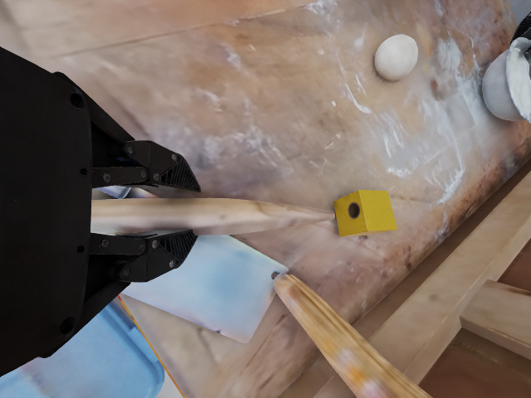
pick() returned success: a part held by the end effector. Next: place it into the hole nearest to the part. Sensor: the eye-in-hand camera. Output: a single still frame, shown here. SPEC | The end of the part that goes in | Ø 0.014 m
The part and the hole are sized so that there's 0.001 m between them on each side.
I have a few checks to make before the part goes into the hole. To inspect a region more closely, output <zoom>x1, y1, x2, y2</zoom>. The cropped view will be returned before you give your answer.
<zoom>290, 170, 390, 270</zoom>
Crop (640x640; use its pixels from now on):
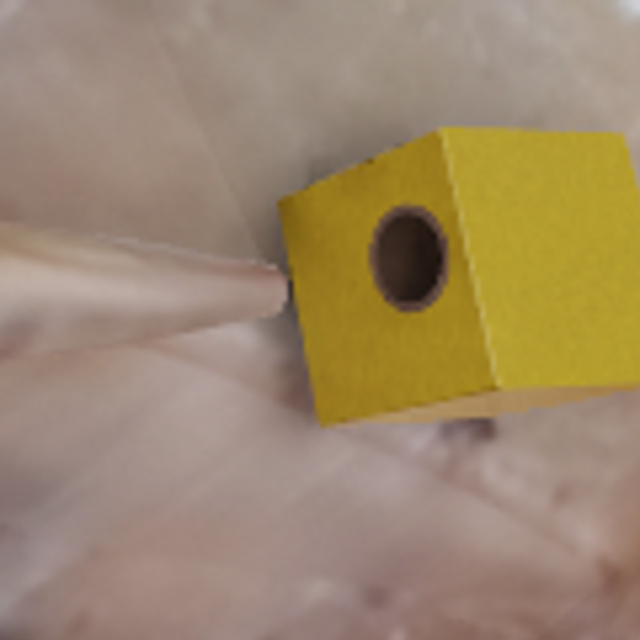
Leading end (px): (279, 290)
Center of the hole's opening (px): (408, 258)
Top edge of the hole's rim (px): (406, 213)
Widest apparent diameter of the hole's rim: 89 px
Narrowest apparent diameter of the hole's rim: 65 px
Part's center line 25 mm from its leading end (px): (154, 291)
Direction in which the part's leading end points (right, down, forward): [0.93, 0.02, 0.37]
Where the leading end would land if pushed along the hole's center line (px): (414, 287)
